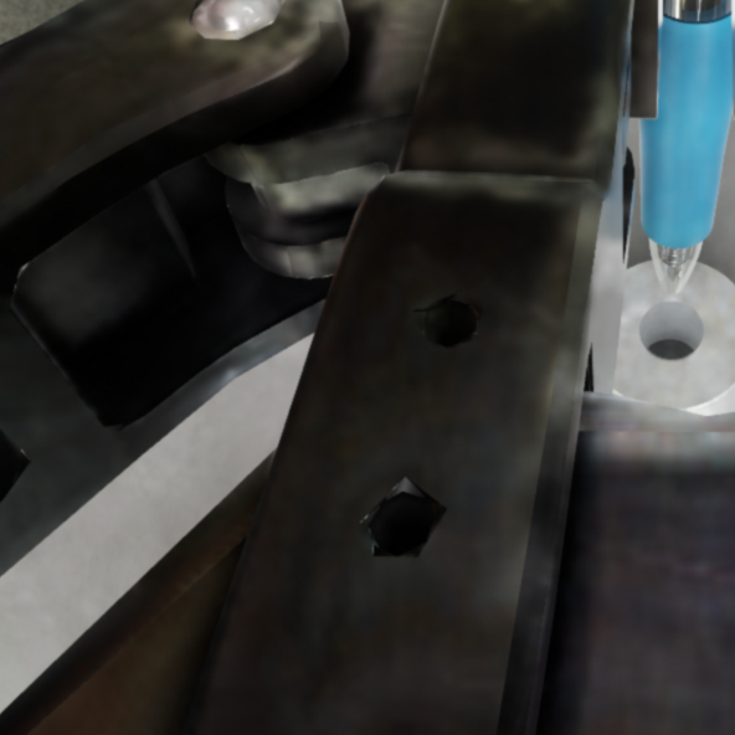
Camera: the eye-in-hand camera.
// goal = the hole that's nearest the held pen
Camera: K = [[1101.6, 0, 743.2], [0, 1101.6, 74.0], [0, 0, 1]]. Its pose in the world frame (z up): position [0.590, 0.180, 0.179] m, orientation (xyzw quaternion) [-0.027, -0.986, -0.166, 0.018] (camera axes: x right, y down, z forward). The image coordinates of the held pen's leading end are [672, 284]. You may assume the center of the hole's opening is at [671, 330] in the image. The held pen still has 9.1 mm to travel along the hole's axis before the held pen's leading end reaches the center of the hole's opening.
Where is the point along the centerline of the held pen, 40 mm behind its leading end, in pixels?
[687, 84]

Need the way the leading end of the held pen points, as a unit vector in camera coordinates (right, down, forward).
[-0.09, 0.73, 0.68]

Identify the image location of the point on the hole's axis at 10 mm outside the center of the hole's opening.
[673, 296]

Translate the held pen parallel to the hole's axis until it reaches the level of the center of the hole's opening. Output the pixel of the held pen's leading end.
[670, 314]

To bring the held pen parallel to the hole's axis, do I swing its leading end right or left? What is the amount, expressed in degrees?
right, 1°

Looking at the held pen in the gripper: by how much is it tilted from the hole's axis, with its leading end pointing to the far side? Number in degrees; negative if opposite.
-7

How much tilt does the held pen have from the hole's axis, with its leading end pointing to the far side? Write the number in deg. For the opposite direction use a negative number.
-7

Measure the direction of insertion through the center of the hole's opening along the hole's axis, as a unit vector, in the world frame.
[0.10, 0.86, -0.51]

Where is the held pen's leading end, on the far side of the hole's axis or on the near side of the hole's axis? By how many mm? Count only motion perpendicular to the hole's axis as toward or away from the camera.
far side, 2.5 mm

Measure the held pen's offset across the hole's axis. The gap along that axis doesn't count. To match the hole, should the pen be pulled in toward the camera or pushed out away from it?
Pulled in
